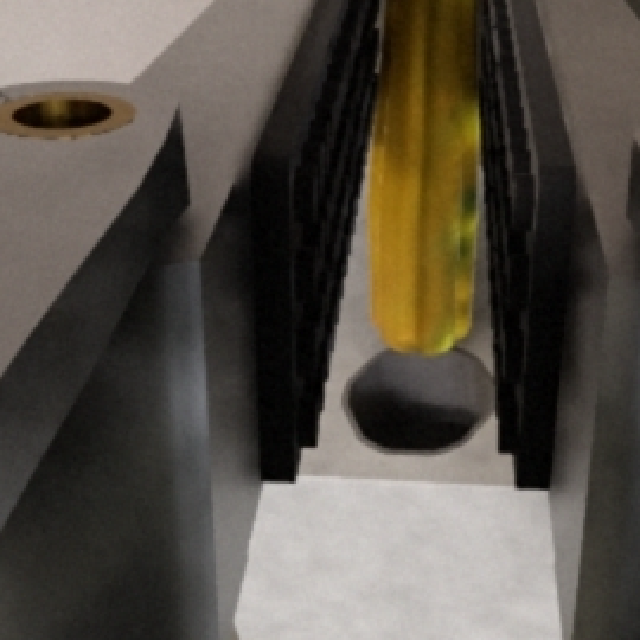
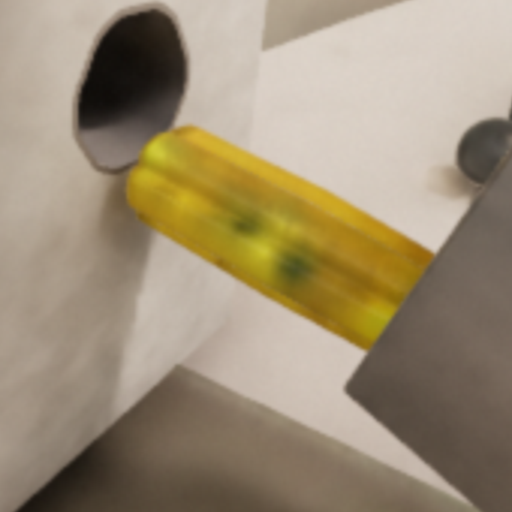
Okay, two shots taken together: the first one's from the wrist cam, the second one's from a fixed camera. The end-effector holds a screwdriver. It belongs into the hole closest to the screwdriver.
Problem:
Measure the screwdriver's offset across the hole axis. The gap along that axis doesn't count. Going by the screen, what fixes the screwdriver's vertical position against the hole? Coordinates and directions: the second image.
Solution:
Bring it higher
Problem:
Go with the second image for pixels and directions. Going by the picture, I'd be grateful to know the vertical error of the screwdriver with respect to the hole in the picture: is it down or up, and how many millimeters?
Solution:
Down, 7 mm
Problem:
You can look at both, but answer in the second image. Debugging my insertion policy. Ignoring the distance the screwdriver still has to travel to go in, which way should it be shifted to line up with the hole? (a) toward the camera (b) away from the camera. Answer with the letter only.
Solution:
a
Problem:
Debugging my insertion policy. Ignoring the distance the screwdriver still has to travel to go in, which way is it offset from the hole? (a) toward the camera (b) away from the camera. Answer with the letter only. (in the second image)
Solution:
b
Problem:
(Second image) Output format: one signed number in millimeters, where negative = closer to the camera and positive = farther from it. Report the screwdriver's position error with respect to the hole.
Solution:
5
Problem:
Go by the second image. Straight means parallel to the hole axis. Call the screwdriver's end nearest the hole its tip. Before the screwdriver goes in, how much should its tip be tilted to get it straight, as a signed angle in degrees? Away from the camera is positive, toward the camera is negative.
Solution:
-4°
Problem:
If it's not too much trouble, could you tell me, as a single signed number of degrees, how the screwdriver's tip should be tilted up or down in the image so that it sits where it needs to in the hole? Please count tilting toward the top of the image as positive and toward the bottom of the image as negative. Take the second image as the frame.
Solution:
-7°
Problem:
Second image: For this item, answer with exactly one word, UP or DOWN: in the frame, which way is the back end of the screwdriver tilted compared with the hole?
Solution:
DOWN
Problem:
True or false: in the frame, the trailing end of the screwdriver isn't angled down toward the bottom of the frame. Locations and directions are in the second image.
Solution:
False
